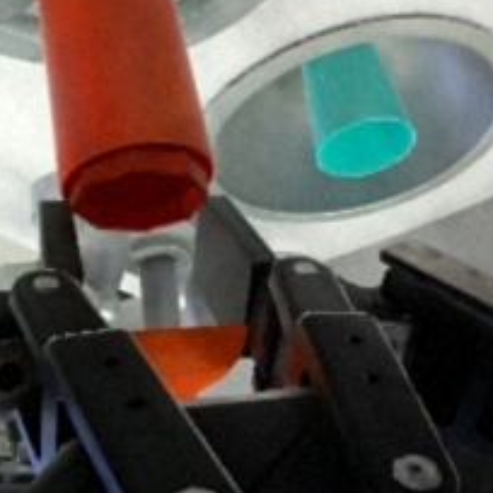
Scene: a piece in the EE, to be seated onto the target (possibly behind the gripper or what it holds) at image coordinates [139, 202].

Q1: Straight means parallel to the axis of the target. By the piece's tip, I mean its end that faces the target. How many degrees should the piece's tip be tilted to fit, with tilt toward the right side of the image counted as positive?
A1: -2.2°

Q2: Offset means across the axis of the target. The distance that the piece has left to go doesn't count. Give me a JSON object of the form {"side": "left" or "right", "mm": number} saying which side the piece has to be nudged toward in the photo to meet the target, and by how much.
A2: {"side": "left", "mm": 2}

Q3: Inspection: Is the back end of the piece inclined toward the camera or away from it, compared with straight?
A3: The back end is inclined 15.4° away from the camera.
